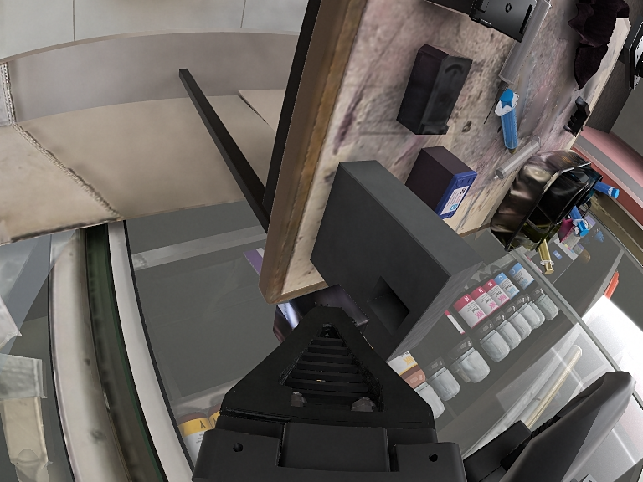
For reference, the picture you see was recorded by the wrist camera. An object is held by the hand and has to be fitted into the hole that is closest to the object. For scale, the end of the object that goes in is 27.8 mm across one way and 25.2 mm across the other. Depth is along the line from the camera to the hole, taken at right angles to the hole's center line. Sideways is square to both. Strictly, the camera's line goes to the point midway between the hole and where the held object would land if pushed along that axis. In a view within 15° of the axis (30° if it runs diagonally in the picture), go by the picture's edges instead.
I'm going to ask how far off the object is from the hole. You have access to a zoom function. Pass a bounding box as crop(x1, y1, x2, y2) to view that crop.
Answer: crop(310, 240, 440, 370)
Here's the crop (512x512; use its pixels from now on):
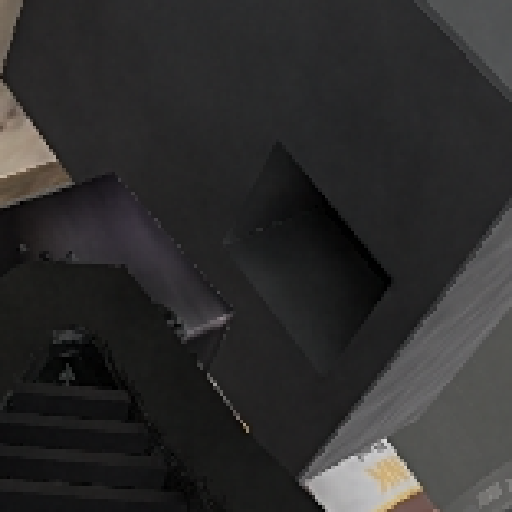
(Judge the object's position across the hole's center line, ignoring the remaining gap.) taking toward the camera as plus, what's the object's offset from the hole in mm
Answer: +3 mm
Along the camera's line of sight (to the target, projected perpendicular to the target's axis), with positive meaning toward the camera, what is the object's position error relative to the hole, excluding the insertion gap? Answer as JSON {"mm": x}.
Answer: {"mm": 3}
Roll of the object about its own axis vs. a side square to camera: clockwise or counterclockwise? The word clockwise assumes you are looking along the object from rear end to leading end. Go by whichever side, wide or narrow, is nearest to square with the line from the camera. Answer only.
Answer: counterclockwise
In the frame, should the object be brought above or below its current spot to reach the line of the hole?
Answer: Below
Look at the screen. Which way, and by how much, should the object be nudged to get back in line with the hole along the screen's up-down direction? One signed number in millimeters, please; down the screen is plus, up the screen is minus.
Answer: +3 mm
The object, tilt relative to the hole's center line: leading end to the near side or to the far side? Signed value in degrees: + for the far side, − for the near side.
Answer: 1.4
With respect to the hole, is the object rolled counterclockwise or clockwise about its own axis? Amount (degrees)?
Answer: counterclockwise, 5.4°
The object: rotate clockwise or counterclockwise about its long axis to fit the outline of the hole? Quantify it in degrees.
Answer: clockwise, 5.4°
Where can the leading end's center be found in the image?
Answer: [150, 298]
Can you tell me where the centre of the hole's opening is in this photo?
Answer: [301, 261]
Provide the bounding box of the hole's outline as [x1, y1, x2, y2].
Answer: [221, 139, 393, 378]
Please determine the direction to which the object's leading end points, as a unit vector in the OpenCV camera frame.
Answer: [0.82, -0.19, 0.54]
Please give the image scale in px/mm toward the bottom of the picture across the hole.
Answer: 6.5
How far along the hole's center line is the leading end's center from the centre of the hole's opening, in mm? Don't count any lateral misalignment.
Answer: 30 mm
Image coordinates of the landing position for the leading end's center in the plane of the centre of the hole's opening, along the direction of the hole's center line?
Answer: [305, 235]
